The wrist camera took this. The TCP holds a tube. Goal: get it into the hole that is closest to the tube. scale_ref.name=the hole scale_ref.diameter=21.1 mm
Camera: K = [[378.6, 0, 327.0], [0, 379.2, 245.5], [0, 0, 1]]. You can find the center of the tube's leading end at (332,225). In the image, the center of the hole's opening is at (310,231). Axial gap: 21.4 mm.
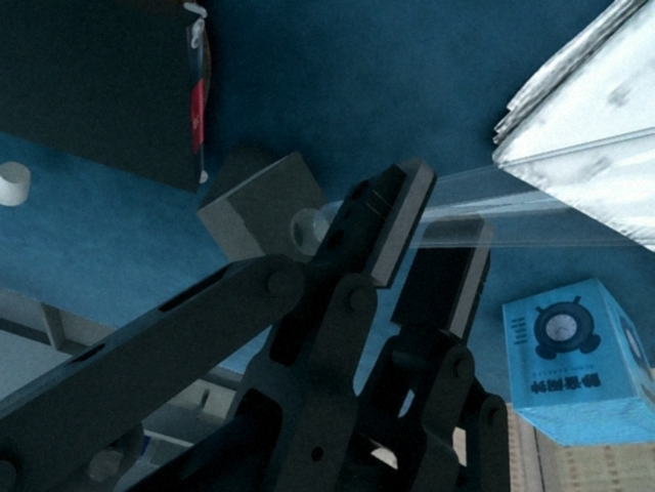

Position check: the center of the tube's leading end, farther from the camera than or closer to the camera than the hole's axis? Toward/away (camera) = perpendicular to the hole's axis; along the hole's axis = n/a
Closer
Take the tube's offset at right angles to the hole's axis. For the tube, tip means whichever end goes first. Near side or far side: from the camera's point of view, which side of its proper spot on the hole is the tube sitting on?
Near side
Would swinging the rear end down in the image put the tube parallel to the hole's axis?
No
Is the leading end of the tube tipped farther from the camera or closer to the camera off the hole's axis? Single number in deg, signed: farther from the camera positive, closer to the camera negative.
10
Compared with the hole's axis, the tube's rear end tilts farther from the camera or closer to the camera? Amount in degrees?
10° closer
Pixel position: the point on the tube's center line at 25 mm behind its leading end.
(363,222)
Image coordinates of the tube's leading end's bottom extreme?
(336,247)
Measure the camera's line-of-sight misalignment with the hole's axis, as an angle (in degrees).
35
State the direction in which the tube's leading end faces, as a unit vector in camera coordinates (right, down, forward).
[-0.46, 0.01, 0.89]
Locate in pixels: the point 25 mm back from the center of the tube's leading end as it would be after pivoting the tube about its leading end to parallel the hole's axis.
(371,217)
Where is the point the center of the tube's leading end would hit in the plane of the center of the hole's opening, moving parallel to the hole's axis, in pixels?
(305,231)
